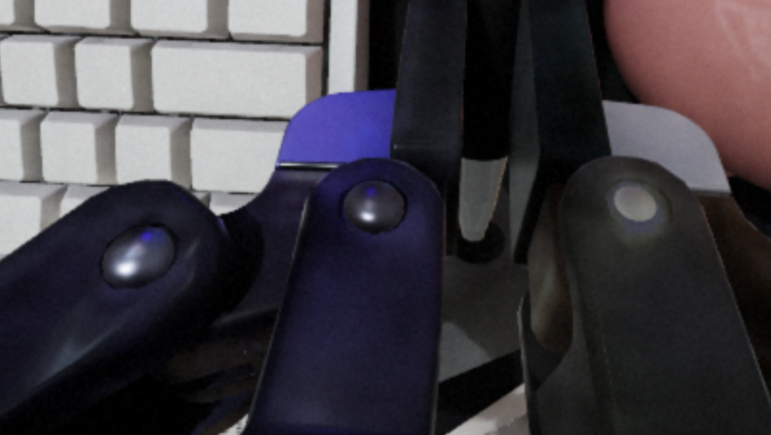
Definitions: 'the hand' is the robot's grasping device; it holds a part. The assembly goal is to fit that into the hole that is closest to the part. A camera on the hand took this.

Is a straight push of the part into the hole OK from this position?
Not yet. Tilt the part's tail end 3° right and 18° toward the camera, pivoting on its leading end. Move the part 3.5 mm away from the camera. Then slide it straight in.
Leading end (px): (473, 235)
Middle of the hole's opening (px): (475, 239)
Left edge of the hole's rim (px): (446, 235)
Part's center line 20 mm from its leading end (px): (480, 130)
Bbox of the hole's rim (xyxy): [446, 216, 505, 264]
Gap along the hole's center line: 5.5 mm
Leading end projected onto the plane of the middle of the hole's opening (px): (470, 254)
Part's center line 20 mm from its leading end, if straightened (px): (483, 152)
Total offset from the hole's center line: 3.5 mm
